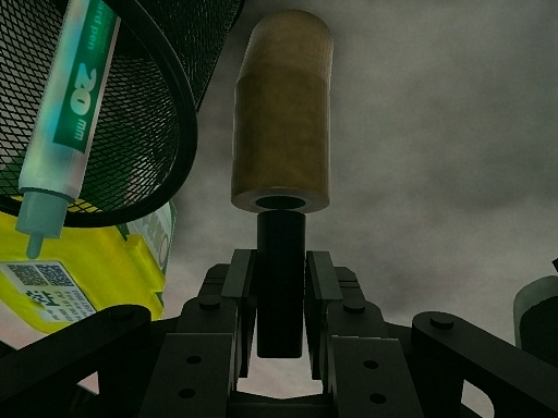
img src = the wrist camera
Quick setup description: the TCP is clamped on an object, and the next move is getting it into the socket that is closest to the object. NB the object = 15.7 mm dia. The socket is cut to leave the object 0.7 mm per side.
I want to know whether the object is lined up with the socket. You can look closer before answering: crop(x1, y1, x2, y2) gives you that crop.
crop(150, 140, 420, 410)
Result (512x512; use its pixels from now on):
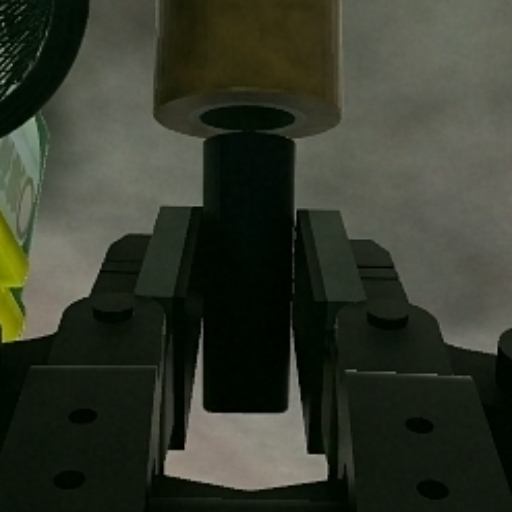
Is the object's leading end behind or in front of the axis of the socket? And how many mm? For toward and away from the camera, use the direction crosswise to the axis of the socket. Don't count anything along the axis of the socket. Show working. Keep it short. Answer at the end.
Leading end at (249, 143), socket at (247, 119)
Gap along the axis ≈ 7.0 mm
Pushed straight in, it lands at (249, 103)
Its miss has a component of 15.3 px toward the viewer
Scale that way ≈ 1.58 px/mm
Offset = 15.3 / 1.58 = 9.7 mm
Answer: In front, 9.7 mm
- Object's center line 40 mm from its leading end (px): (245, 389)
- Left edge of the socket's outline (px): (199, 118)
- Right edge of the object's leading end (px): (296, 144)
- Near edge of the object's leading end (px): (249, 131)
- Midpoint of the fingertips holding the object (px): (248, 281)
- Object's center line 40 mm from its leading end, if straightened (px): (246, 389)
